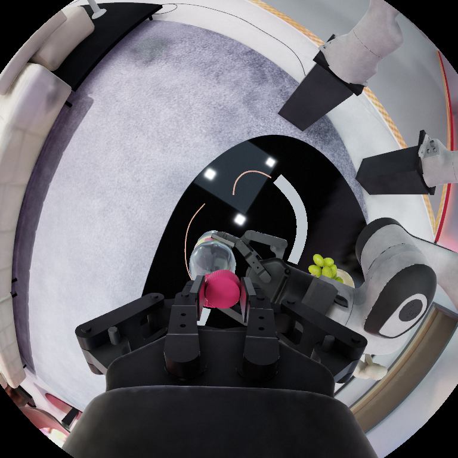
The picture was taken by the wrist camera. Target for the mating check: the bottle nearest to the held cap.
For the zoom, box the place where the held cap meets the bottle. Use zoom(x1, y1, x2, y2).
zoom(180, 220, 280, 320)
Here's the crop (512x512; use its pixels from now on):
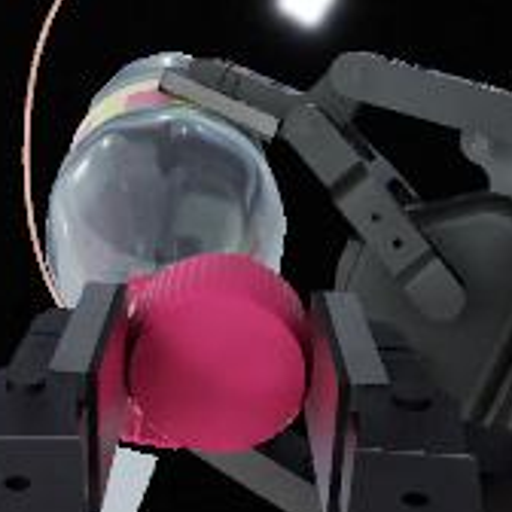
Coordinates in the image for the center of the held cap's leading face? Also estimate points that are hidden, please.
(218, 336)
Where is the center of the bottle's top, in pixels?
(161, 390)
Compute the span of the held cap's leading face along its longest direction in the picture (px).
179 px
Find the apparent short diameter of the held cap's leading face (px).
162 px
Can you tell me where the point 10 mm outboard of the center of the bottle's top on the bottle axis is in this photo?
(161, 418)
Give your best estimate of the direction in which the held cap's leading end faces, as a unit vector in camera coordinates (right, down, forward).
[-0.01, -0.11, 0.99]
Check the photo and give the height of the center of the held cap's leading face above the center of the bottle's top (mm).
4 mm
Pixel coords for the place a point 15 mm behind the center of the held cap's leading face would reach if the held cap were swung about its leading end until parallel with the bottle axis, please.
(223, 376)
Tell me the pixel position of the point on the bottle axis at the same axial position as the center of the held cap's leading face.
(161, 401)
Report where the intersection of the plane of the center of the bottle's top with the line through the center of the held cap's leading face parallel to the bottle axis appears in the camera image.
(217, 327)
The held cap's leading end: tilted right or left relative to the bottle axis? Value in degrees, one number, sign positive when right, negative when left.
4
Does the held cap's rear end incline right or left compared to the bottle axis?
Left
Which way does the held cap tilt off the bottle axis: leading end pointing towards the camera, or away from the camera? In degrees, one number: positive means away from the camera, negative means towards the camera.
1
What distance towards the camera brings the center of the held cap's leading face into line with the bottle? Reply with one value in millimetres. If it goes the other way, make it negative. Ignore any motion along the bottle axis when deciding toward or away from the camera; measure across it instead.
-12
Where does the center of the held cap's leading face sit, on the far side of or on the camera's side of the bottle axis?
Camera's side
